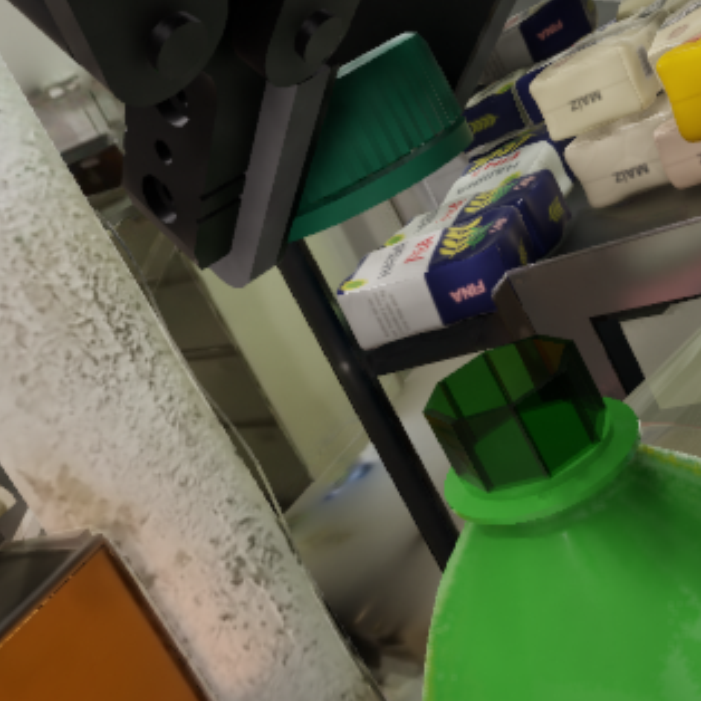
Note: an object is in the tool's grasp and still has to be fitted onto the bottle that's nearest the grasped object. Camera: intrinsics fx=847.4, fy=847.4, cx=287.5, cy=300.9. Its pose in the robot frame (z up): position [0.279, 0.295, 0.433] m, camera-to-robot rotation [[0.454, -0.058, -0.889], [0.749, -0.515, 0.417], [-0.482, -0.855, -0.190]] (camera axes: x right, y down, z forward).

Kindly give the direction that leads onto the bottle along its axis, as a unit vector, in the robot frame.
[0.00, 0.00, -1.00]
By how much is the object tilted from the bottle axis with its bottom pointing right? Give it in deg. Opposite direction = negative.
-1
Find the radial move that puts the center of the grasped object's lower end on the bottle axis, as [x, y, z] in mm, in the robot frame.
[-5.9, 8.5, 0.0]
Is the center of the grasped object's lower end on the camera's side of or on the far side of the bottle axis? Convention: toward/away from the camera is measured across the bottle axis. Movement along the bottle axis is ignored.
Camera's side
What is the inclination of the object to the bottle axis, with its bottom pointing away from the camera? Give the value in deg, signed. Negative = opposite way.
1
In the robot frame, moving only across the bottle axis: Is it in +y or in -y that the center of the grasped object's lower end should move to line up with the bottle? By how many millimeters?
8.5 mm +y
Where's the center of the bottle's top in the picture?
(496, 376)
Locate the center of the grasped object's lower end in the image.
(370, 188)
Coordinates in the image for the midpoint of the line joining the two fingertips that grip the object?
(306, 153)
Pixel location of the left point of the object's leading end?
(272, 240)
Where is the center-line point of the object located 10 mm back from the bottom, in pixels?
(337, 124)
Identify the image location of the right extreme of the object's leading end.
(472, 135)
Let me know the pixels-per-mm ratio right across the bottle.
6.4
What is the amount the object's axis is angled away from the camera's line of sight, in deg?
82
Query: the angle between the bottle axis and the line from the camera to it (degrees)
68
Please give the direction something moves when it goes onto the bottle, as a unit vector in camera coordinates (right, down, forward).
[0.48, 0.86, 0.19]
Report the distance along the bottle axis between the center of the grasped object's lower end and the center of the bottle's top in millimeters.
37.2 mm
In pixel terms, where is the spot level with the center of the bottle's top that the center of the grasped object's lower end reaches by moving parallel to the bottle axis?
(486, 408)
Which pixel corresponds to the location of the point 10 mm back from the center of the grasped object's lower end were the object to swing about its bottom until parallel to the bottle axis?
(336, 125)
